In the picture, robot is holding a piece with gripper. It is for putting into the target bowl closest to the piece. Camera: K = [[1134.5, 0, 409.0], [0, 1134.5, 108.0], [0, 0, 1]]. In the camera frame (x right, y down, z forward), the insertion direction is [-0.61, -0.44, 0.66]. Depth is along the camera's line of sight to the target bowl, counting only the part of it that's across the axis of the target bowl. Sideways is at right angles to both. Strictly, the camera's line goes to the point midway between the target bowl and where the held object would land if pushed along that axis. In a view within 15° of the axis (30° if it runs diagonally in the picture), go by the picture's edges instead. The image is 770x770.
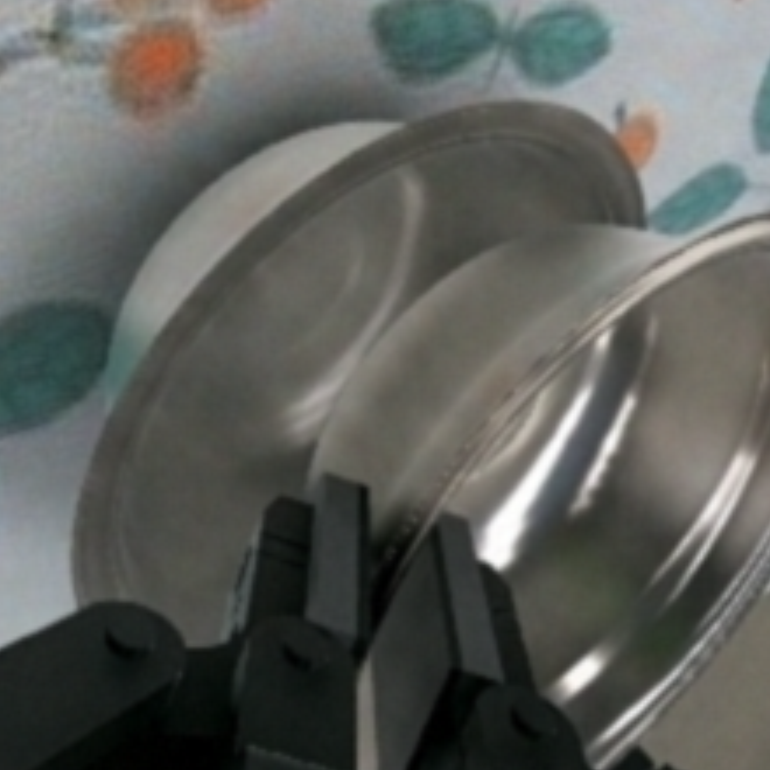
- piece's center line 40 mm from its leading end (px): [615, 539]
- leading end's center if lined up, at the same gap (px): [418, 426]
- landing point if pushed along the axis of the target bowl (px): [450, 389]
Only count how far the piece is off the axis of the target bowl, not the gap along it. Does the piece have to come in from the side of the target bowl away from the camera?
Yes
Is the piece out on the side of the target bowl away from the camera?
Yes
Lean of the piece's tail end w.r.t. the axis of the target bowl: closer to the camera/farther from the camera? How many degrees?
closer, 1.9°
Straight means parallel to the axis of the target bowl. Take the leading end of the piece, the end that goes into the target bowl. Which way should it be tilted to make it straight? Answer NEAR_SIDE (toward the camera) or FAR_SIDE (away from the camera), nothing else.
NEAR_SIDE
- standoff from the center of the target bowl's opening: 4.7 mm
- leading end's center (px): [465, 403]
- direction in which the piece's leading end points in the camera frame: [-0.61, -0.41, 0.68]
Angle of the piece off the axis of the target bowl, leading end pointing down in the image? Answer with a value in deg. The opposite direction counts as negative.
1.3
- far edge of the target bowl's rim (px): [504, 505]
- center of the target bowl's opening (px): [403, 410]
